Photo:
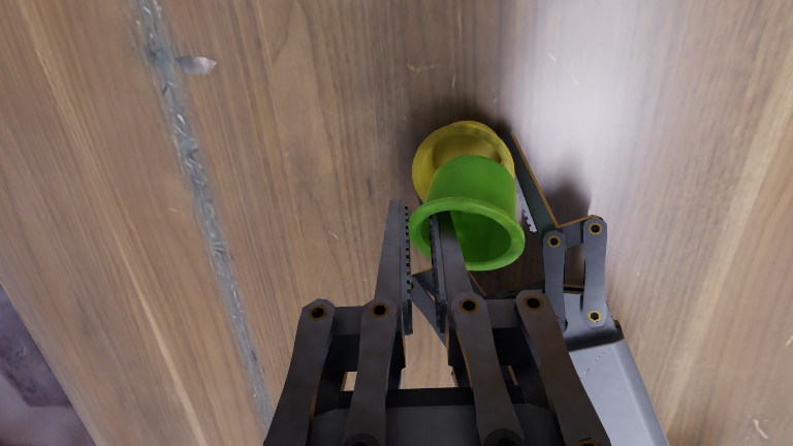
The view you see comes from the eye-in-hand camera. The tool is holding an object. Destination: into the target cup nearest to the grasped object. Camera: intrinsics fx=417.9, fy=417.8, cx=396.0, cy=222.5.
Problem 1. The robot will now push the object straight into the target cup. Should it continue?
Not yet. Tilt the object's tail end 26° nearer to the camera, pivoting on its leading end. Shift the object 6.9 mm to the left and 7.1 mm further from the camera. Then push it straight in.
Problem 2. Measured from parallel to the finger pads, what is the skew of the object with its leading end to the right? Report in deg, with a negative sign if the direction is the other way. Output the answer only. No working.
14
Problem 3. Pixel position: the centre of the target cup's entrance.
(461, 175)
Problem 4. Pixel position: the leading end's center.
(474, 182)
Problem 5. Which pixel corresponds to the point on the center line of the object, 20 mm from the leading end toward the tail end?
(468, 214)
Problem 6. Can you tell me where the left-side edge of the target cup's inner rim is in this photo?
(420, 167)
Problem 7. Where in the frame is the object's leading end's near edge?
(481, 155)
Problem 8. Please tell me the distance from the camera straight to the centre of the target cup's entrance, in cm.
22.9 cm
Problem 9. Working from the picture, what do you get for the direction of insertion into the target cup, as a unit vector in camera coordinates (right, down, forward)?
[0.23, -0.46, 0.86]
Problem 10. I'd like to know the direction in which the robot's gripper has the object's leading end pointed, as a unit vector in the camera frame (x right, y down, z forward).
[0.24, -0.79, 0.57]
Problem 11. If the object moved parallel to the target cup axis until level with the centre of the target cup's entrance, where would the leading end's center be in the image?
(477, 165)
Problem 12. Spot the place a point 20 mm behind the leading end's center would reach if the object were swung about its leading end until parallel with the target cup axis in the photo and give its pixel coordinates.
(471, 199)
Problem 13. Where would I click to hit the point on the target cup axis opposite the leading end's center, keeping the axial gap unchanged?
(457, 192)
